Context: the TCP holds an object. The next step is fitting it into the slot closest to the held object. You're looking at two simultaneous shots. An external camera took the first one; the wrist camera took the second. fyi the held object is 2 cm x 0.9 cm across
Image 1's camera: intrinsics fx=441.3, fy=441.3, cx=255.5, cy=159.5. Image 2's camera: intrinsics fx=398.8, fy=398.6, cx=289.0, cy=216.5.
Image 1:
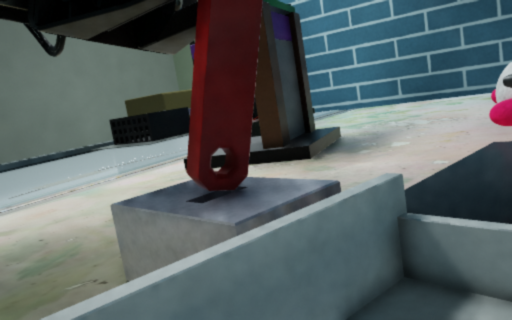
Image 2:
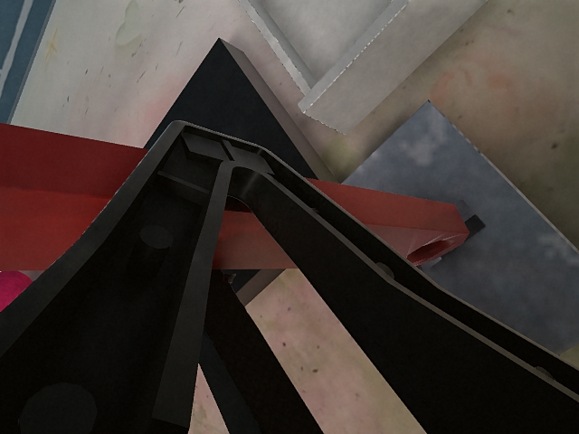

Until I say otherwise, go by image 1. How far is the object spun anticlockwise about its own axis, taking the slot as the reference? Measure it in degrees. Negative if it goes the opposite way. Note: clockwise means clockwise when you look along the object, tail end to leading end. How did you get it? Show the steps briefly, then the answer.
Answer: Across its leading end, its midline runs from (199, 188) to (232, 187)
Matched to the slot, that would run from (201, 189) to (230, 186)
So it's rolled about 10° clockwise
So: -10
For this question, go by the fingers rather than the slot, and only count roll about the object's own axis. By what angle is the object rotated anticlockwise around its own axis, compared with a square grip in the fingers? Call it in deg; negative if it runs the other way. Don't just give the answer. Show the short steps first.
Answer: Across its leading end, its midline runs from (199, 188) to (232, 187)
Square in the fingers, that would run from (202, 189) to (229, 186)
So it's rolled about 15° clockwise
So: -15
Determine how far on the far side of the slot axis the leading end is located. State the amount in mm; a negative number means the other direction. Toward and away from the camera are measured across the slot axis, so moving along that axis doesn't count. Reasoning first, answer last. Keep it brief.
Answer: Image 1: leading end at (216, 188), slot at (217, 194)
Image 2: leading end at (441, 238), slot at (443, 235)
Let g be the gap along the axis, d the offset away from image 1's camera, and s the offset to the right in image 1
s ≈ 0.0 mm
In image 1 it looks 2.1 mm out along the axis: 0.98 g + 0.21 d = 2.1
In image 2 it looks 0.7 mm across the axis (down is positive): 0.98 d + 0.19 s = 0.7
Solving: g = 2.0 mm, d = 0.7 mm
So: 0.7
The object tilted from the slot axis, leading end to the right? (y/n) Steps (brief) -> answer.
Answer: Leading end at (216, 188)
50 mm back along its center line: (227, 43)
If it were straight, that would be at (190, 44)
The difference has a component of 36.5 px to the right
At about 2.97 px/mm, that's 36.5 / 2.97 = 12.3 mm
Its tail end leans asin(12.3 / 50) = 14° that way, so its leading end points to the left
So: no
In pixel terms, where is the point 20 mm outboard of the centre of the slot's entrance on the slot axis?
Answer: (207, 138)
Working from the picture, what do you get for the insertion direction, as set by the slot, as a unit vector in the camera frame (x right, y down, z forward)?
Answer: [0.16, 0.98, 0.15]
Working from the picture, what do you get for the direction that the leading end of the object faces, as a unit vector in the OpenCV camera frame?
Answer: [-0.09, 0.99, 0.12]
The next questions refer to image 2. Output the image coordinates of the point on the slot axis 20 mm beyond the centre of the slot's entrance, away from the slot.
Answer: (418, 231)
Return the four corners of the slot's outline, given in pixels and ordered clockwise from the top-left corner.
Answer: (404, 244), (461, 198), (486, 226), (425, 271)
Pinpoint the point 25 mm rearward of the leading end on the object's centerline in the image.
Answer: (384, 233)
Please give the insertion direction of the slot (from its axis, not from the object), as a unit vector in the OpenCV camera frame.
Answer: [0.60, 0.09, 0.79]
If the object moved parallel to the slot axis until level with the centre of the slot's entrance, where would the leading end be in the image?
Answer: (443, 238)
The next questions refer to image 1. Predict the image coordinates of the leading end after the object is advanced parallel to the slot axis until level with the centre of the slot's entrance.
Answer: (217, 193)
